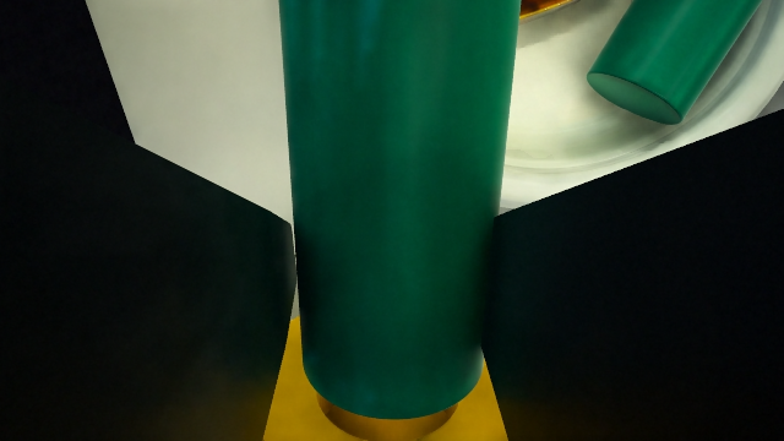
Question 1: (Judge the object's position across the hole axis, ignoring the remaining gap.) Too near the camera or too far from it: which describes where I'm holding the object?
Too near the camera.
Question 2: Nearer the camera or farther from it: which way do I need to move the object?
Farther from it.
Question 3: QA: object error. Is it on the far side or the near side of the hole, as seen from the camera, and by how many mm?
Near side, 20.9 mm
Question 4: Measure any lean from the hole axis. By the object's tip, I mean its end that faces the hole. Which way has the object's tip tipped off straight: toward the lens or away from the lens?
Toward the lens, by 3°.
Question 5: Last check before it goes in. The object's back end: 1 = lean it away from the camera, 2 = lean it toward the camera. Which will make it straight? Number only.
2
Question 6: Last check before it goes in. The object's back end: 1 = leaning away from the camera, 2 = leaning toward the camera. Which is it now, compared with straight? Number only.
1
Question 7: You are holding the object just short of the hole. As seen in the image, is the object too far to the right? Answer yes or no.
Yes
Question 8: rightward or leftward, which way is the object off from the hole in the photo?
rightward
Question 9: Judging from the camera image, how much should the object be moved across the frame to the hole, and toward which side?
0.8 mm toward the left
